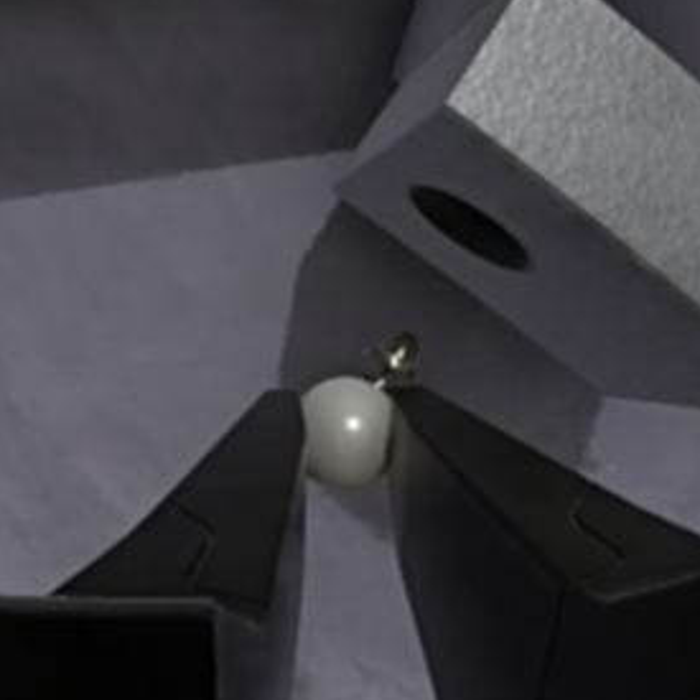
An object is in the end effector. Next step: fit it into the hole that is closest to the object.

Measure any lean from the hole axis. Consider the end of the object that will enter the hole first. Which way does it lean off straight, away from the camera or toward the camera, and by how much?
Away from the camera, 5.8°
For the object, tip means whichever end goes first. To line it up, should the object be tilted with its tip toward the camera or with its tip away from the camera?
Tilt it 5.8° with its tip toward the camera.
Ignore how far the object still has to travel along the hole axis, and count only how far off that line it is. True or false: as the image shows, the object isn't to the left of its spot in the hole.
True
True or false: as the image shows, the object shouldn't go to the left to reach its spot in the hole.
False
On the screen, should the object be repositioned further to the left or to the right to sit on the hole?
It should be repositioned further to the left.
